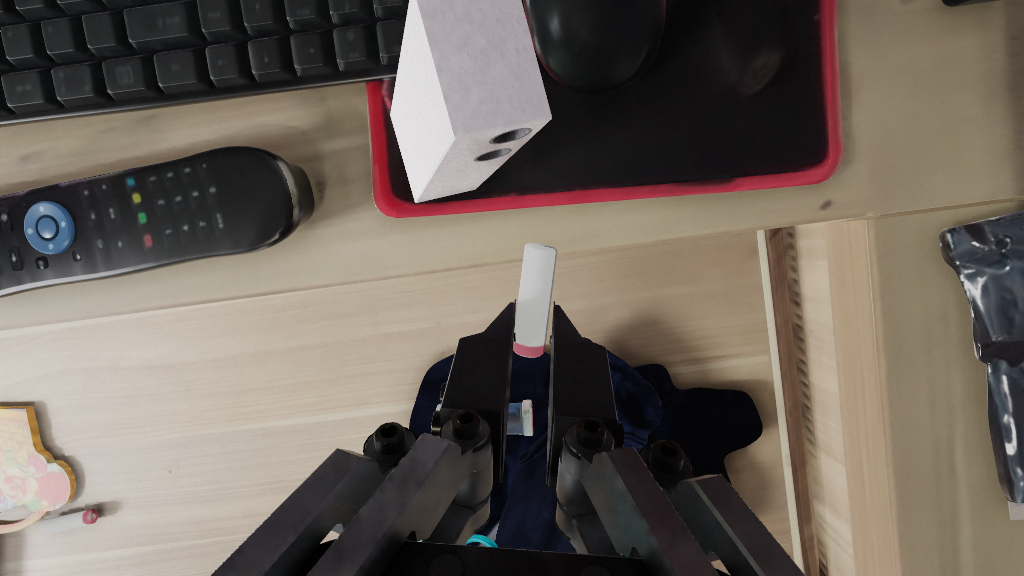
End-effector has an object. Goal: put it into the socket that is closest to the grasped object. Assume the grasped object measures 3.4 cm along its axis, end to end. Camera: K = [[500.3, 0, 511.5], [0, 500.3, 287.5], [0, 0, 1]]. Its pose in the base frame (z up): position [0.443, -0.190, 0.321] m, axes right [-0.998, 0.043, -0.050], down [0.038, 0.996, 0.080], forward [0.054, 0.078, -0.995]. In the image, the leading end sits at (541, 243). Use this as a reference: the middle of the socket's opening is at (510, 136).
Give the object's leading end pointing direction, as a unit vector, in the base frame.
[-0.16, -0.99, 0.01]
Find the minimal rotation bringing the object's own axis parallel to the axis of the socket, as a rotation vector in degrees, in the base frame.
[1, 0, 22]
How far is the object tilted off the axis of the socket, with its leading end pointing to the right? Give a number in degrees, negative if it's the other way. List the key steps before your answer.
Leading end at (541, 243)
30 mm back along its center line: (529, 341)
If it were straight, that would be at (567, 339)
The difference has a component of 37.2 px to the left
At about 3.28 px/mm, that's 37.2 / 3.28 = 11.3 mm
Its tail end leans asin(11.3 / 30) = 22° that way, so its leading end points to the right
So: 22
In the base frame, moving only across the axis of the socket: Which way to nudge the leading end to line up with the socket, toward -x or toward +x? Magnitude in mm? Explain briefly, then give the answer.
Move to the right ≈ -0.6 mm, along [-0.97, -0.22, 0.01]
Move further from the camera ≈ -0.4 mm, along [-0.01, 0.00, -1.00]
x: -0.6 × -0.97 + -0.4 × -0.01 = 0.6 mm
So: +x, 0.6 mm
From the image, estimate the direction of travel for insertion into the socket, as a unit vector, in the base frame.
[0.22, -0.97, 0.00]
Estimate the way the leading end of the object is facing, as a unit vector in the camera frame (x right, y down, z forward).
[0.12, -0.99, -0.10]
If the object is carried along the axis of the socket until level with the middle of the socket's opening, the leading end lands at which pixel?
(512, 136)
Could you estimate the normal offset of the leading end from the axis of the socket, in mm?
0.7 mm
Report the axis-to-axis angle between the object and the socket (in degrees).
22 degrees
